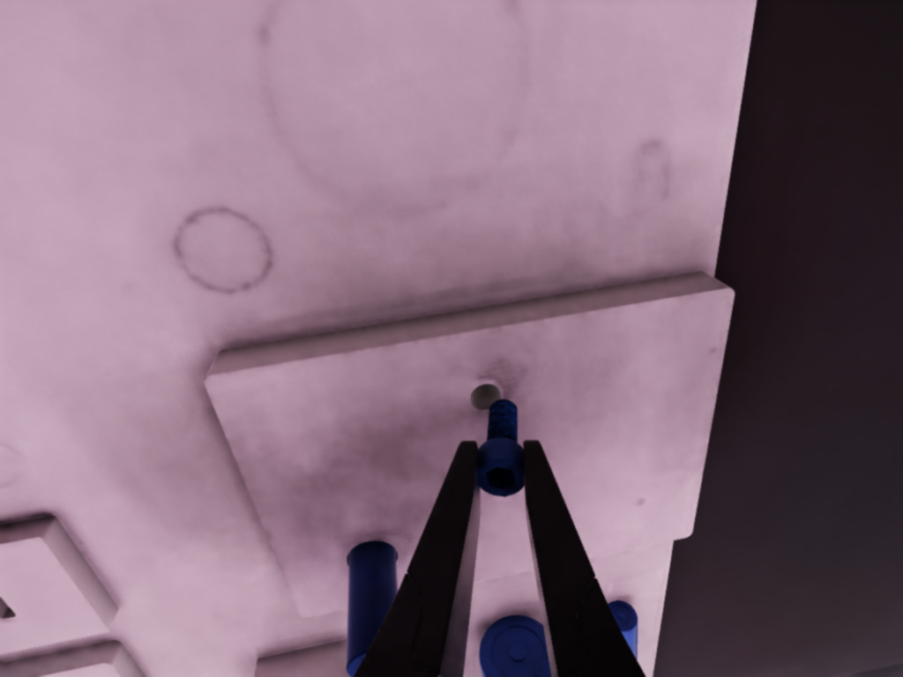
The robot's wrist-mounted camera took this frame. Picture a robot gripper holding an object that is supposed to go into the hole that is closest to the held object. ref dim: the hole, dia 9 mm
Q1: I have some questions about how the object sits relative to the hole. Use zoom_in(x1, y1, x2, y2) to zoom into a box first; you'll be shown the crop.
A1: zoom_in(440, 350, 590, 500)
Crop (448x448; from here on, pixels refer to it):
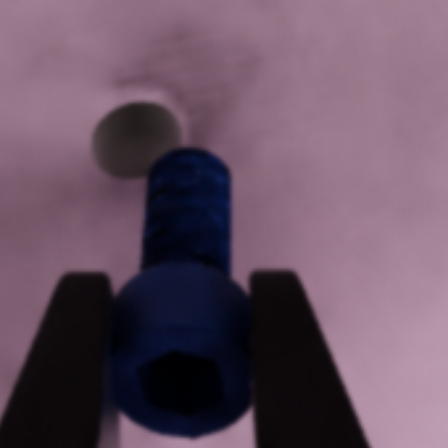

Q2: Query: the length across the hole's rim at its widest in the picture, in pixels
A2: 91 px

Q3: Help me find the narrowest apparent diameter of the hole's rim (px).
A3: 73 px

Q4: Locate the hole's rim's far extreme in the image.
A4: (150, 175)

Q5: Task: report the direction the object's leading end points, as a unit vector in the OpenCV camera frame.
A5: [0.11, -0.48, 0.87]

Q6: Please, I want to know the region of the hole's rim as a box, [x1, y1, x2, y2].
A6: [92, 103, 181, 178]

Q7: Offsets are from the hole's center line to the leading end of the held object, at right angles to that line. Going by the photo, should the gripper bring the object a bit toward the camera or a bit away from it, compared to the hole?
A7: A bit toward the camera, 3.8 mm.

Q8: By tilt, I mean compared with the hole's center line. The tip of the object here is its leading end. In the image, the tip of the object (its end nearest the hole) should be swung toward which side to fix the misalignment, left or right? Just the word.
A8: left

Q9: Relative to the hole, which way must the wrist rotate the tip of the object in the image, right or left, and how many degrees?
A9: Left, 15 degrees

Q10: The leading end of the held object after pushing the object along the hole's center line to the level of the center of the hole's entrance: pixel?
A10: (180, 157)

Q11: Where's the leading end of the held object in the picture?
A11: (189, 178)

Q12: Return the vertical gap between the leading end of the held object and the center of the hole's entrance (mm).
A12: 3.6 mm

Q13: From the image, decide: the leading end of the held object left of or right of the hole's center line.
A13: Right

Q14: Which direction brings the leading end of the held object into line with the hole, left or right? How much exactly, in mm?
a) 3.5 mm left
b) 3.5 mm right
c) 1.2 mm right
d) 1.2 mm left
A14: a

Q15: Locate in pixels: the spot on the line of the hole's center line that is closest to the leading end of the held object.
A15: (144, 162)

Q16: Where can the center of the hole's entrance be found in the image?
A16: (136, 141)
